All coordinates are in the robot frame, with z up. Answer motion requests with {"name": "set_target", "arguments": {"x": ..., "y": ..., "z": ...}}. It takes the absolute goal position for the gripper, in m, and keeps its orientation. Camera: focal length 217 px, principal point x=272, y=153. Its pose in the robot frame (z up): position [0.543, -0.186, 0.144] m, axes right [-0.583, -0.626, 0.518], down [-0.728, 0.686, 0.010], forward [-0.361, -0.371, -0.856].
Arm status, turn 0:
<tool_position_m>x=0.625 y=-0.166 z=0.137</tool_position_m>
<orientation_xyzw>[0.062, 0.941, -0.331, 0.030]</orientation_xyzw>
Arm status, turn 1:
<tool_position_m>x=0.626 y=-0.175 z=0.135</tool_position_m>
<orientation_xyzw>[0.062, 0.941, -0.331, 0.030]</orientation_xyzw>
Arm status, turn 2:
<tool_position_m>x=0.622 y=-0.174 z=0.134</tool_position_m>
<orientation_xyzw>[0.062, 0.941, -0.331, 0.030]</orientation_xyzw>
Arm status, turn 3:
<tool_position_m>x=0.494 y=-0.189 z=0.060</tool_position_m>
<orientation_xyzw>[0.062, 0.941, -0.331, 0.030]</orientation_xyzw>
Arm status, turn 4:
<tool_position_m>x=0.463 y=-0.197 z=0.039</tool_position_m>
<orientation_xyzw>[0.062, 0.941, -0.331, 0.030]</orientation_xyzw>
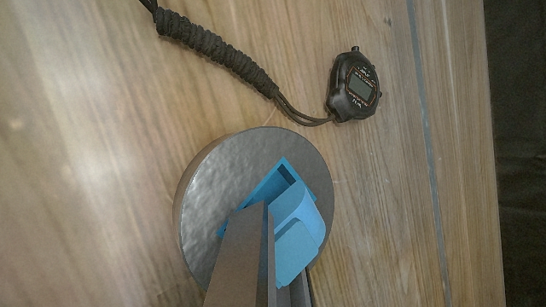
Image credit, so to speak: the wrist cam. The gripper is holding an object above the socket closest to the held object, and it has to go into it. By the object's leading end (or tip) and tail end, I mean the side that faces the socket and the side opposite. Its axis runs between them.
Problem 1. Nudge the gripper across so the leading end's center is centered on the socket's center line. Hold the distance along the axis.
{"name": "set_target", "arguments": {"x": 0.467, "y": -0.199, "z": 0.039}}
